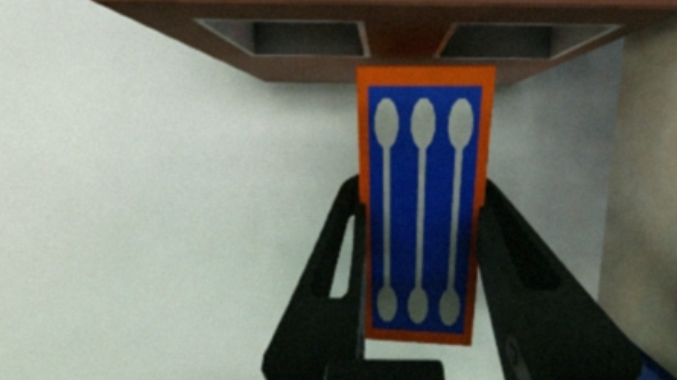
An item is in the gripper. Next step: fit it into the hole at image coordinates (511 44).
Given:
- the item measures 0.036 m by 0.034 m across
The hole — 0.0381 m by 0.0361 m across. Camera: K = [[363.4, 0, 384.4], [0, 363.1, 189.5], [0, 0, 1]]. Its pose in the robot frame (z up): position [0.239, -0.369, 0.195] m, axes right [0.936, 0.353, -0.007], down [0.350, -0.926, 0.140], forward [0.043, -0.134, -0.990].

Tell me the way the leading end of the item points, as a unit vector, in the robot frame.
[-0.35, 0.92, 0.18]

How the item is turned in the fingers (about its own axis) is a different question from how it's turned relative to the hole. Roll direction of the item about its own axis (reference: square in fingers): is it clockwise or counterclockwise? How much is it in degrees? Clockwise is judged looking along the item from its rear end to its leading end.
6.6° counterclockwise

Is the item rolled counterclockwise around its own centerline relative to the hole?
Yes

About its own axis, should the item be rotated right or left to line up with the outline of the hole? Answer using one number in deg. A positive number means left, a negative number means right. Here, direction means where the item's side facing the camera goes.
-5.4

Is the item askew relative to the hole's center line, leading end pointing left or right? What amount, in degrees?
1.1° right

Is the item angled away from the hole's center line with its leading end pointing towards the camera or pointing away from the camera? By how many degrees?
10.3° towards

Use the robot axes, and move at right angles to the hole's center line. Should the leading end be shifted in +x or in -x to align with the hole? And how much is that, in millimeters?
23.6 mm +x

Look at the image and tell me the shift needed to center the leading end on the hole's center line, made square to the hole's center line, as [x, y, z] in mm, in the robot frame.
[23.6, 8.5, 2.0]

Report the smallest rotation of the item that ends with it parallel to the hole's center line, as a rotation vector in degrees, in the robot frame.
[-10, -3, -1]

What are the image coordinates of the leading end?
(424, 66)

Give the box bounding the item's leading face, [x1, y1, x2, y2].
[355, 65, 496, 66]

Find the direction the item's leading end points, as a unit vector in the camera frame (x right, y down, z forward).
[0.00, -0.95, -0.31]

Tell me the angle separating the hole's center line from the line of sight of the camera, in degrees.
76.7

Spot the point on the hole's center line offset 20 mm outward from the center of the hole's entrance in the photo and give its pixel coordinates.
(507, 113)

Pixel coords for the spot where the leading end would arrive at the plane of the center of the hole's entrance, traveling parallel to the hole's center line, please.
(425, 45)

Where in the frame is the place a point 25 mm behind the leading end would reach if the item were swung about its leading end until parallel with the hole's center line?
(422, 149)

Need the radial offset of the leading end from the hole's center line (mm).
25.2
